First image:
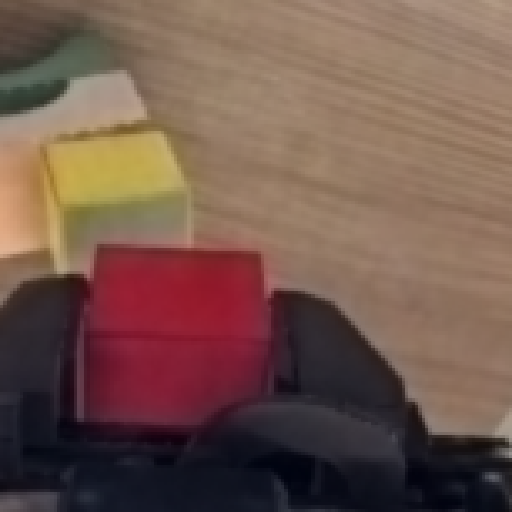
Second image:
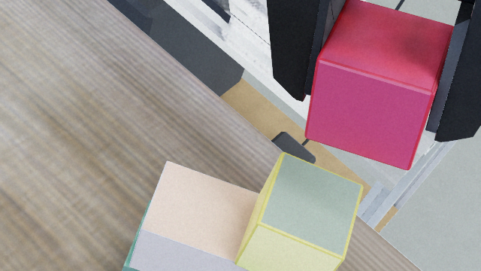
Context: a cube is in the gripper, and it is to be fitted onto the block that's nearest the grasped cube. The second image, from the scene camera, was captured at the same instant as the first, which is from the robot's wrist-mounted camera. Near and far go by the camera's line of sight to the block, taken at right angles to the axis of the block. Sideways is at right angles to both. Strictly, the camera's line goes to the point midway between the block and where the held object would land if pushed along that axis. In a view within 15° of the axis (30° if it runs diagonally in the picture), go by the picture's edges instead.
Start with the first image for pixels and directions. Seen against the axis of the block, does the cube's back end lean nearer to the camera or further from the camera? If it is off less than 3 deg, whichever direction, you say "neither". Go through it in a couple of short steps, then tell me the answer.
Leading end at (175, 312)
20 mm back along its center line: (174, 373)
If it were straight, that would be at (199, 376)
The difference has a component of 10.2 px nearer to the camera
At about 4.33 px/mm, that's 10.2 / 4.33 = 2.4 mm
Its back end leans asin(2.4 / 20) = 7° that way, so its leading end points further from the camera
Answer: Nearer
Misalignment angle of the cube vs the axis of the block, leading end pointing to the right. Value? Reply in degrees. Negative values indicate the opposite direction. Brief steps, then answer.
Leading end at (175, 312)
20 mm back along its center line: (174, 373)
If it were straight, that would be at (199, 376)
The difference has a component of 22.8 px to the left
At about 5.72 px/mm, that's 22.8 / 5.72 = 4.0 mm
Its back end leans asin(4.0 / 20) = 12° that way, so its leading end points to the right
Answer: +12
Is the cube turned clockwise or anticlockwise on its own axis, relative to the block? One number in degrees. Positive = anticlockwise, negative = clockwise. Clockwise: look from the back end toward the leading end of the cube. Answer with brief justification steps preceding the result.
Across its leading end, its midline runs from (94, 308) to (255, 315)
Matched to the block, that would run from (95, 313) to (255, 310)
So it's rolled about 5° clockwise
Answer: -5
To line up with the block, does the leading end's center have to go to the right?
No
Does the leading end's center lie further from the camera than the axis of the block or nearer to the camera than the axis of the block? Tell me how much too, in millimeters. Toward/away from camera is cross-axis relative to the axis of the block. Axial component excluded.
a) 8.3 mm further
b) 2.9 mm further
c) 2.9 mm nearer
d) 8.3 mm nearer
d
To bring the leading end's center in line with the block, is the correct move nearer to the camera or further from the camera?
Further
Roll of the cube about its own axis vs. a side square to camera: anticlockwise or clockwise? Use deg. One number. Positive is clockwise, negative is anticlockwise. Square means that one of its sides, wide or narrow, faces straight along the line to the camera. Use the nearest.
+2
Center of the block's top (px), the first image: (128, 257)
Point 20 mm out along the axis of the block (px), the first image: (146, 309)
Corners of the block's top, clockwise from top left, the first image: (55, 206), (193, 189), (194, 303), (67, 322)
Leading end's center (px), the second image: (368, 121)
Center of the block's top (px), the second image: (312, 202)
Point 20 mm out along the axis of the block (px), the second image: (334, 169)
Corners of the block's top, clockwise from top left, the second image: (282, 149), (365, 184), (345, 260), (255, 223)
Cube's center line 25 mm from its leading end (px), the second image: (385, 55)
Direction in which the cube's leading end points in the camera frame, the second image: [-0.05, 0.67, 0.74]
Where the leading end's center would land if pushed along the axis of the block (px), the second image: (328, 183)
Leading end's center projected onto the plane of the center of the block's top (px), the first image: (140, 219)
